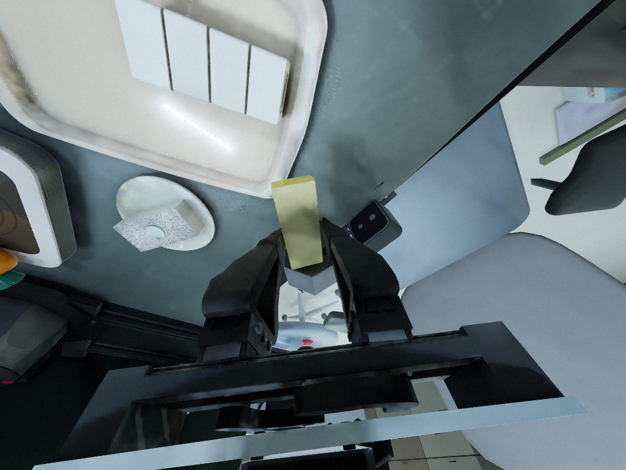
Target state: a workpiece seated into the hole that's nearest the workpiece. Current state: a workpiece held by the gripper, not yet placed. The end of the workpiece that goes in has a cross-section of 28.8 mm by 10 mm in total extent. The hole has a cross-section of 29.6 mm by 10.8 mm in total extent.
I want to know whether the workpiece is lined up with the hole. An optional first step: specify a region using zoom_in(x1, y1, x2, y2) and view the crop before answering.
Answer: zoom_in(210, 180, 360, 330)
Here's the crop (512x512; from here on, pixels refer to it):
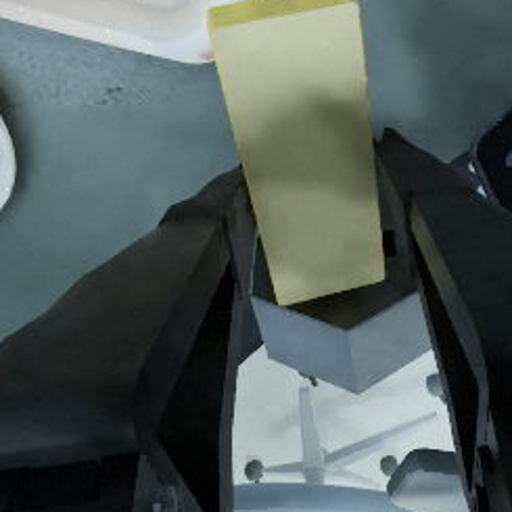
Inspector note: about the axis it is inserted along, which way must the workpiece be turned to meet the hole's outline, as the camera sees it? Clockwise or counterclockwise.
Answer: clockwise
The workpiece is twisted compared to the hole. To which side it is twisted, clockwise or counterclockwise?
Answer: Counterclockwise
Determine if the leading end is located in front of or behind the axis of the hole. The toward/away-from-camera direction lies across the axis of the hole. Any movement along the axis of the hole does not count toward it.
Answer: In front
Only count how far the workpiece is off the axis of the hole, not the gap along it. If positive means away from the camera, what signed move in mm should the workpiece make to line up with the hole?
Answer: +13.8 mm
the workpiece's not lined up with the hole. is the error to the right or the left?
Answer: to the left
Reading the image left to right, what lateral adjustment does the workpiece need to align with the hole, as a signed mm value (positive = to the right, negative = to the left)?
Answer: +5.5 mm
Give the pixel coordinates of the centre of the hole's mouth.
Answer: x=344, y=247
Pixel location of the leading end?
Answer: x=329, y=280
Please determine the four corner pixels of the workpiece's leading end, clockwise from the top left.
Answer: x=273, y=280, x=375, y=255, x=386, y=280, x=279, y=307
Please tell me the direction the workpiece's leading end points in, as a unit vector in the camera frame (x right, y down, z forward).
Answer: [0.10, 0.77, 0.63]
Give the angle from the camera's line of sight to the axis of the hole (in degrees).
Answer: 45 degrees
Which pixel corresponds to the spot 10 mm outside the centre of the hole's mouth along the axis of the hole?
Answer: x=340, y=222
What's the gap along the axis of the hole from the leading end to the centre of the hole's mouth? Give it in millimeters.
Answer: 2.5 mm
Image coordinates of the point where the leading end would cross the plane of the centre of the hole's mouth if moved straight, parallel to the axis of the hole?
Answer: x=330, y=286
